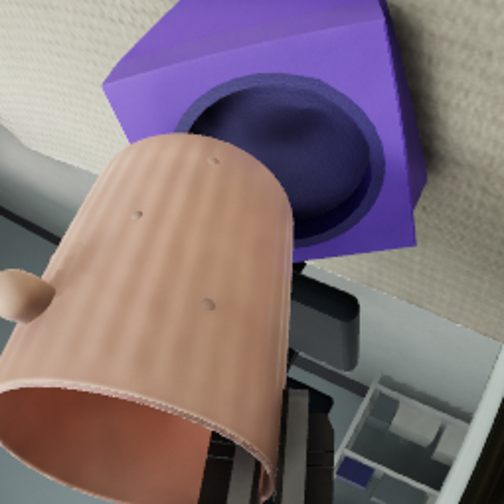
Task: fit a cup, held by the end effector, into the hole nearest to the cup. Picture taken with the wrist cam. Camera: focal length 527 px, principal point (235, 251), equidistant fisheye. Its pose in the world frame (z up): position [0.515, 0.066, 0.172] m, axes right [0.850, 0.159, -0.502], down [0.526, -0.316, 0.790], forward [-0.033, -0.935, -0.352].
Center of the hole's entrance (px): (275, 170)
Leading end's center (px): (192, 217)
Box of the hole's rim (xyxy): [180, 86, 372, 240]
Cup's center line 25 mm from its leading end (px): (178, 265)
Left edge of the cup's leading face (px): (97, 198)
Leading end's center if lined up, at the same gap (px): (269, 226)
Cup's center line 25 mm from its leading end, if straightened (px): (179, 266)
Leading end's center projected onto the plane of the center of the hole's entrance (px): (207, 162)

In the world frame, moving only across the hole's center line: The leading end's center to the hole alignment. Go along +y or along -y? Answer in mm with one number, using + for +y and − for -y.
4.8

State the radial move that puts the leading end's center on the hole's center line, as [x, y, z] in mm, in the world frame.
[26.0, 4.8, -11.0]

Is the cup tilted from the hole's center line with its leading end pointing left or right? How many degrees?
1° right

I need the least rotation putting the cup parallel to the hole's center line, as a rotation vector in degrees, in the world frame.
[0, 1, 0]

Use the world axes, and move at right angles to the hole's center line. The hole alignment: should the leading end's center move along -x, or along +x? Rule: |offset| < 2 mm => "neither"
+x
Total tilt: 1°
